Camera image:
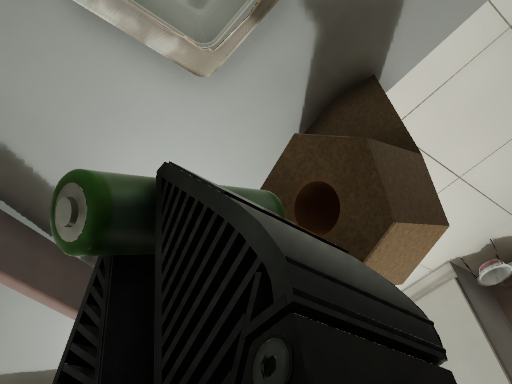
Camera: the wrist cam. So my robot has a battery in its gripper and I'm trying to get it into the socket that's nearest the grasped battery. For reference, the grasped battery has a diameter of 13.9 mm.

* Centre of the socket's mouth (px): (316, 208)
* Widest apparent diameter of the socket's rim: 55 px
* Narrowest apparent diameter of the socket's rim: 45 px
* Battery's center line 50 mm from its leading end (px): (64, 211)
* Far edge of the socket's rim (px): (294, 207)
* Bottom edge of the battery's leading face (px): (261, 250)
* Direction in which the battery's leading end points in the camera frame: [0.64, 0.07, 0.77]
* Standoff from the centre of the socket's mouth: 26.1 mm
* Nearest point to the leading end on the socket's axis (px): (253, 203)
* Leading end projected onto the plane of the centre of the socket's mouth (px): (326, 223)
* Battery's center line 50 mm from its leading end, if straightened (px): (59, 209)
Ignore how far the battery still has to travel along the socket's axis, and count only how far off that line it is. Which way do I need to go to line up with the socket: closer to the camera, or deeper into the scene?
Deeper into the scene.
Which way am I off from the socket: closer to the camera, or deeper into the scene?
Closer to the camera.
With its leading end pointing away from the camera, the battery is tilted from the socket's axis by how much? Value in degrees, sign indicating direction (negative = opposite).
2
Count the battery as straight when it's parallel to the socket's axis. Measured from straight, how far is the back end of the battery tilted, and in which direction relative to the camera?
2°, toward the camera
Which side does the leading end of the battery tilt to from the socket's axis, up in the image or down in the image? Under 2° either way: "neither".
neither
